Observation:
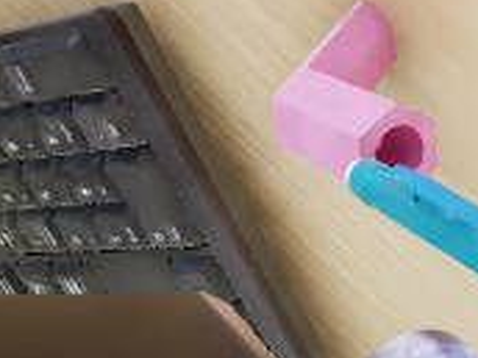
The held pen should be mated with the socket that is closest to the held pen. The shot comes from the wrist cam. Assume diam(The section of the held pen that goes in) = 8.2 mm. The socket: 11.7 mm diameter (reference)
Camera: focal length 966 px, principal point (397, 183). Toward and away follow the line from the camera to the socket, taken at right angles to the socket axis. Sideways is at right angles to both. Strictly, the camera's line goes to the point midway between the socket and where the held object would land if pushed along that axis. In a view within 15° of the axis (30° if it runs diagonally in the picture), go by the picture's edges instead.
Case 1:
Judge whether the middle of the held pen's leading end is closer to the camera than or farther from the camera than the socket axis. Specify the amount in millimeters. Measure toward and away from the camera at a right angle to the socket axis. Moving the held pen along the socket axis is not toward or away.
closer, 7.3 mm
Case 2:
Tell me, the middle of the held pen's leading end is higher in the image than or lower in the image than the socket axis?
lower
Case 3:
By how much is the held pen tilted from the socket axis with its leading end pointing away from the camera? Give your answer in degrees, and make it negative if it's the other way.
8
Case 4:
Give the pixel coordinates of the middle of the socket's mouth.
(399, 153)
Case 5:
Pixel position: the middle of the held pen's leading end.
(359, 174)
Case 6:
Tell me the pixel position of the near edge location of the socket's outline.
(378, 142)
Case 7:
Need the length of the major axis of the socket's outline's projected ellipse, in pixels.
59 px
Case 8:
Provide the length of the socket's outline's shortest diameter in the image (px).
47 px
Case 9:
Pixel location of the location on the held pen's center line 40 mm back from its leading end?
(460, 232)
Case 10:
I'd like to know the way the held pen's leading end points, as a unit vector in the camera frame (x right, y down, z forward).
[-0.43, -0.23, 0.87]
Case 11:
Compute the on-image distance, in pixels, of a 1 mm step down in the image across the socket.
5.0
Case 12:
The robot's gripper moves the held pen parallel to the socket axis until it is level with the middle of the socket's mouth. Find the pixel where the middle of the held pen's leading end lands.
(356, 173)
